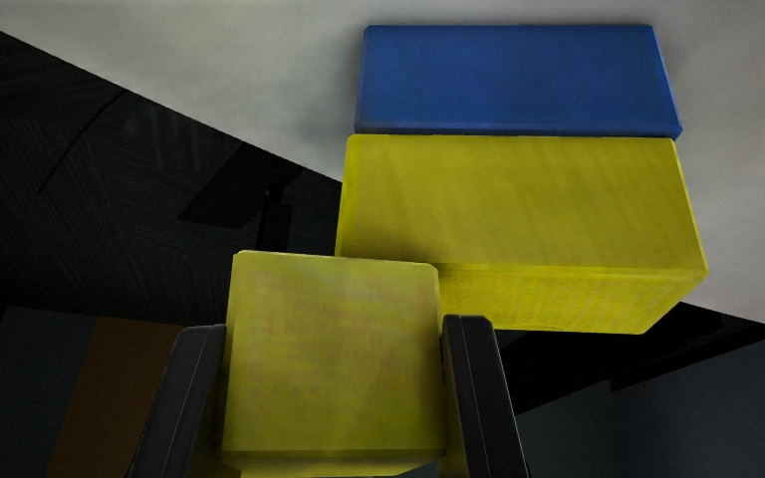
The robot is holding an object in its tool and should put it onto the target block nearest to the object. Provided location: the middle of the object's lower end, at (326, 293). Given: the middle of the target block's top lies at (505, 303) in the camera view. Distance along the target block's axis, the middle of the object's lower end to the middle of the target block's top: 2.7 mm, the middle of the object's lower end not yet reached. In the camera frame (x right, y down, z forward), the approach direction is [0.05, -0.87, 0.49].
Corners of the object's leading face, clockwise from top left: (233, 246), (440, 261), (391, 326), (234, 319)
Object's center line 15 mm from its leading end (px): (325, 382)
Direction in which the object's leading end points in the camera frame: [-0.04, -0.88, 0.47]
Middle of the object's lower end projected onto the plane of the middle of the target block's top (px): (328, 279)
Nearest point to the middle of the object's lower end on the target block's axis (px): (506, 317)
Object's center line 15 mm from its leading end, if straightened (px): (316, 382)
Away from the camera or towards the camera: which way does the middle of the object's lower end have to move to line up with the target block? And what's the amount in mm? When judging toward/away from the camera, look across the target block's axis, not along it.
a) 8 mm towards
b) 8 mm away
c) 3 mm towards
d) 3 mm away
b
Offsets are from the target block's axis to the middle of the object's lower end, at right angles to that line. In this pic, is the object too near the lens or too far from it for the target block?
Too near
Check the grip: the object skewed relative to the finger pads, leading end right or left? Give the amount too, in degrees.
1° left
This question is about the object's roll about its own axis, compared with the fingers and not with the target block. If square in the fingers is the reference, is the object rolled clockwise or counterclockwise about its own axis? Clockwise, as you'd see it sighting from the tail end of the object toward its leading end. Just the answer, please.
Clockwise
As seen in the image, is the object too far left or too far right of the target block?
Too far left
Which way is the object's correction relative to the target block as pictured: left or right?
Right
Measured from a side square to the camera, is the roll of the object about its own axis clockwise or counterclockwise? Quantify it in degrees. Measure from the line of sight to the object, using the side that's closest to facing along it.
8° clockwise
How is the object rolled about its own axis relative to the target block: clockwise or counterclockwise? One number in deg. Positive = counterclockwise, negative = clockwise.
-16
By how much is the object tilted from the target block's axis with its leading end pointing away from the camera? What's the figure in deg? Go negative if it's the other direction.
-1
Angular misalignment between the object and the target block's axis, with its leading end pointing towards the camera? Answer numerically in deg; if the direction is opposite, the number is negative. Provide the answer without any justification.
1
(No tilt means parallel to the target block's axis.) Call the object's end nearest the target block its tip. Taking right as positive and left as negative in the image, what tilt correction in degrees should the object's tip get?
5°
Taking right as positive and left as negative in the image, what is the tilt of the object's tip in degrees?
-5°
